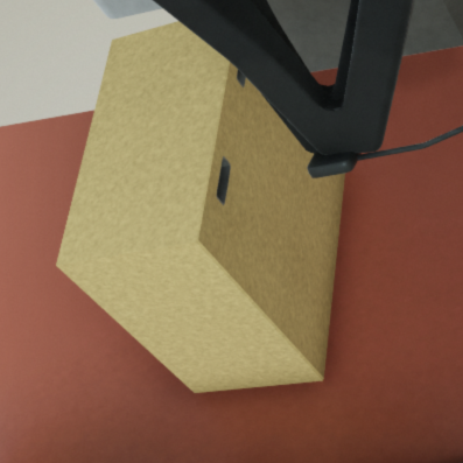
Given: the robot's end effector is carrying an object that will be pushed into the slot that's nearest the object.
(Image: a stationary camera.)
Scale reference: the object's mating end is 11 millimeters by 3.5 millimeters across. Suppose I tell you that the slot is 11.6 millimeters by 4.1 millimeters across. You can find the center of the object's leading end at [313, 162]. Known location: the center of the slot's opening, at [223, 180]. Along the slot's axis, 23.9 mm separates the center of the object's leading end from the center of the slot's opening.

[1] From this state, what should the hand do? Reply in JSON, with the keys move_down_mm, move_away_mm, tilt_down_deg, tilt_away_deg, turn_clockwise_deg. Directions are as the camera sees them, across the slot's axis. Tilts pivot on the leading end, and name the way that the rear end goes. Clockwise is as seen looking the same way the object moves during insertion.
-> {"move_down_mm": 0.2, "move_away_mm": 0.0, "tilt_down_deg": 0, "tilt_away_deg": 3, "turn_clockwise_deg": -22}
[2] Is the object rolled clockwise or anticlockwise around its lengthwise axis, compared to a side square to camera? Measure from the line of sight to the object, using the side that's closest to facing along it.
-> anticlockwise
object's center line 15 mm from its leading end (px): [373, 150]
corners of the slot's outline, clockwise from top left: [223, 156], [230, 166], [224, 205], [216, 195]
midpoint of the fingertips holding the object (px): [344, 150]
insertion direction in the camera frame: [-0.84, 0.16, 0.52]
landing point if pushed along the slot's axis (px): [223, 179]
